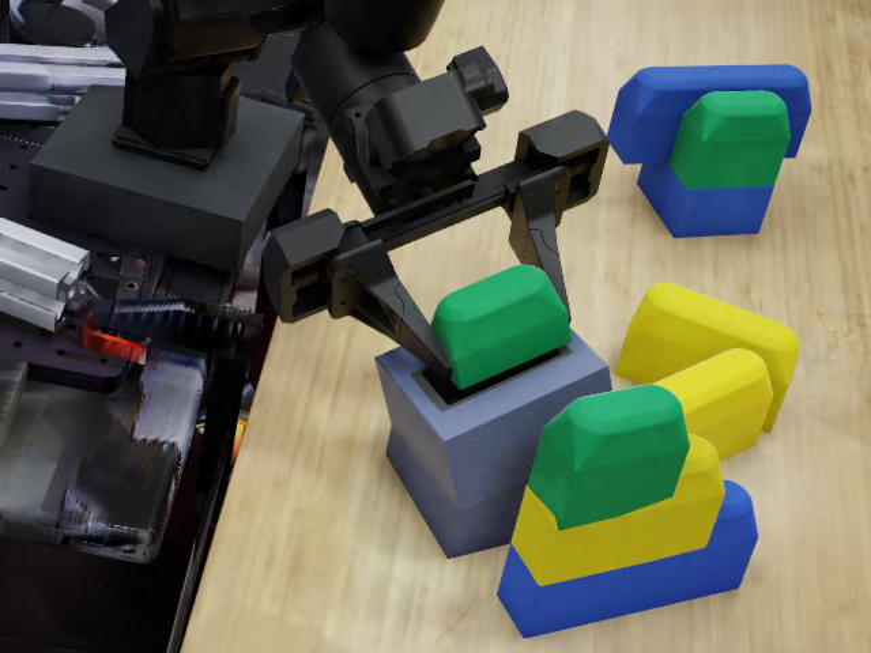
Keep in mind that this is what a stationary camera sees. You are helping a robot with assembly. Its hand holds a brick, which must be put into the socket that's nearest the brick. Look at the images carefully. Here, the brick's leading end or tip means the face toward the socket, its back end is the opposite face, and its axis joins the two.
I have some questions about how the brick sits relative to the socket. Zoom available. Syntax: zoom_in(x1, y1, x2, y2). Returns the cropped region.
zoom_in(300, 160, 640, 500)
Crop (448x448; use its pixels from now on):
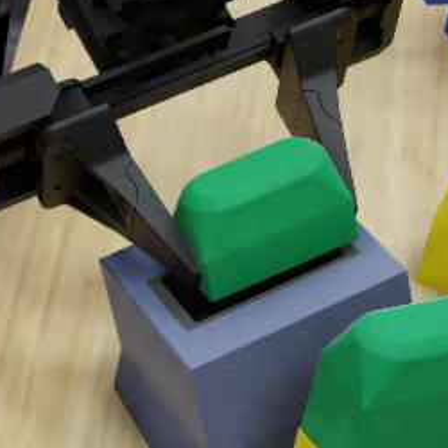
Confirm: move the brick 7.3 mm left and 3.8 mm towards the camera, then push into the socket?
Yes. It's already straight, so go ahead.
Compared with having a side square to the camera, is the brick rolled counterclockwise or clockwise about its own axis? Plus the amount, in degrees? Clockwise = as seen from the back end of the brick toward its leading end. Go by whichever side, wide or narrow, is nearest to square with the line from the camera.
counterclockwise, 20.0 degrees
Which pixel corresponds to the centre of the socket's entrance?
[252, 267]
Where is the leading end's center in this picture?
[268, 250]
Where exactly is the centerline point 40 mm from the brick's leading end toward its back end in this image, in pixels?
[251, 166]
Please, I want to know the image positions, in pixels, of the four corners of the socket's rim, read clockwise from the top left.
[159, 279], [305, 213], [345, 254], [195, 323]
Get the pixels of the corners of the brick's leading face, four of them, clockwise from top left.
[176, 262], [322, 199], [360, 238], [211, 303]
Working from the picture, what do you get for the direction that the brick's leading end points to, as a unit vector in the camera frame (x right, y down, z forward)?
[0.18, 0.80, 0.58]
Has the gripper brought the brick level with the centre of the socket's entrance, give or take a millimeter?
no
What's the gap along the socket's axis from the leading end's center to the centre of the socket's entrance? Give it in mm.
3.6 mm
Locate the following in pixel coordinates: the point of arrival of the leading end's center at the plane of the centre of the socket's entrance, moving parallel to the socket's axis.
[269, 257]
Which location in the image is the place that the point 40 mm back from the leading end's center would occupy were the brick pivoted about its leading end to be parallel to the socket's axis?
[251, 167]
